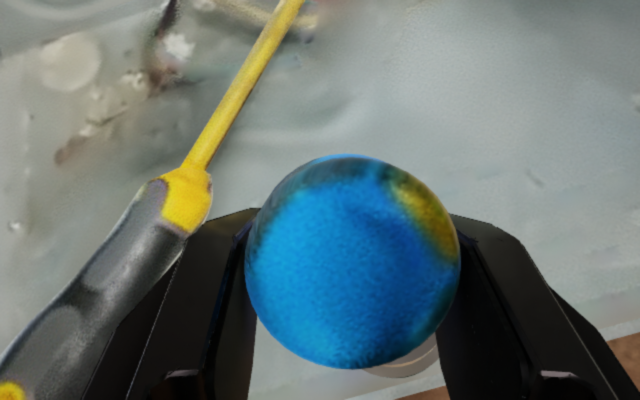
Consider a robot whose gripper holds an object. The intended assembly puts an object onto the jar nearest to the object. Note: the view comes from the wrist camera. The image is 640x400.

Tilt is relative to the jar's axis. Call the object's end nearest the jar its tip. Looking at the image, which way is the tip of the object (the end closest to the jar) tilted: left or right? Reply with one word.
left
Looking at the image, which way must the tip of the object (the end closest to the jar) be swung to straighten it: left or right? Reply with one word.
right
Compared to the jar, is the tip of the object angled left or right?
Left.
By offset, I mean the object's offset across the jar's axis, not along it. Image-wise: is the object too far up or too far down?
Too far up
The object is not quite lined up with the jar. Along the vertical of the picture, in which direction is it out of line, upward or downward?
Upward
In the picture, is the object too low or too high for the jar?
It's too high in the picture.
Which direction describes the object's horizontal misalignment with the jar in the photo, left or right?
Left
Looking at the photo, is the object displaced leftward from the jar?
Yes
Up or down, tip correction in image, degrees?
Down 28°
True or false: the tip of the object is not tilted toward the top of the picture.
False
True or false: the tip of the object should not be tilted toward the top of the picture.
True
